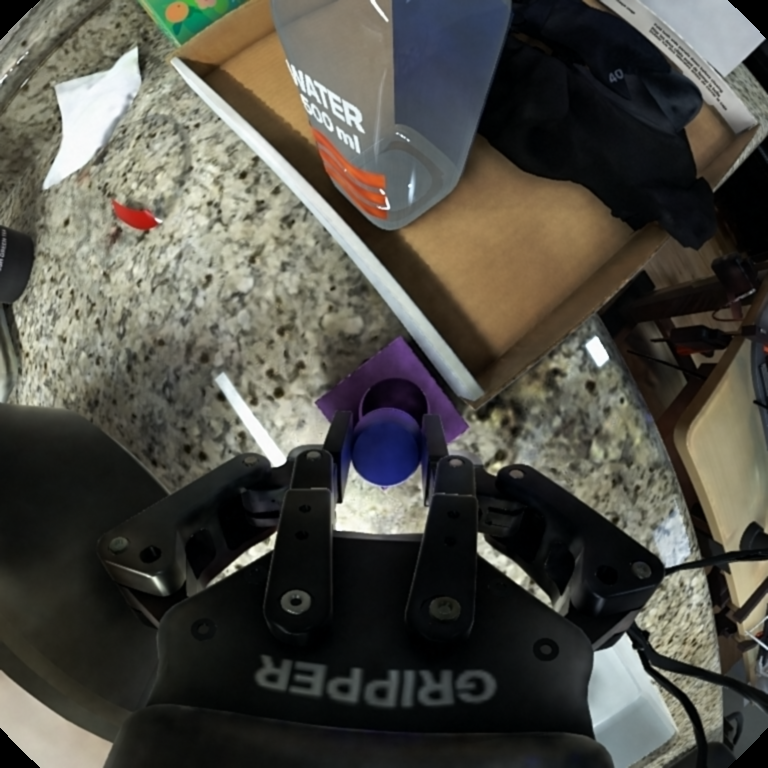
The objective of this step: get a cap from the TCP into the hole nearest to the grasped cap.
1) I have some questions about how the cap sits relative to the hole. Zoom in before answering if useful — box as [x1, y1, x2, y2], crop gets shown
[280, 340, 470, 530]
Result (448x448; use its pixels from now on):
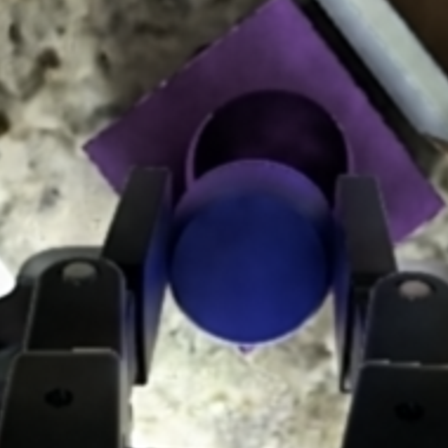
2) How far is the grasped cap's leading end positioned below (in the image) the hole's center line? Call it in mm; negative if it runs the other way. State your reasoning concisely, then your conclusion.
Leading end at (252, 242), hole at (270, 172)
Gap along the axis ≈ 7.6 mm
Pushed straight in, it lands at (253, 234)
Its miss has a component of 61.7 px toward the bottom of the picture
Scale that way ≈ 5.06 px/mm
Offset = 61.7 / 5.06 = 12.2 mm
=> 12.2
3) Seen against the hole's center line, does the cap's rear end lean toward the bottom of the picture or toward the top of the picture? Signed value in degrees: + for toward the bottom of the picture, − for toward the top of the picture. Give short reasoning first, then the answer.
Leading end at (252, 242)
20 mm back along its center line: (248, 269)
If it were straight, that would be at (248, 268)
The difference has a component of 1.2 px toward the bottom of the picture
At about 5.91 px/mm, that's 1.2 / 5.91 = 0.2 mm
Its rear end leans asin(0.2 / 20) = 1° that way, so its leading end points toward the top of the picture
=> 1
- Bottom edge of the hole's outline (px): (269, 255)
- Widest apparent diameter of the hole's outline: 169 px
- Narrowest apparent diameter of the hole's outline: 164 px
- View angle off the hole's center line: 7°
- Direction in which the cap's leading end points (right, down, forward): [0.04, -0.06, 1.00]
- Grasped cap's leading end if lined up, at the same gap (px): (269, 178)
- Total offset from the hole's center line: 12.6 mm
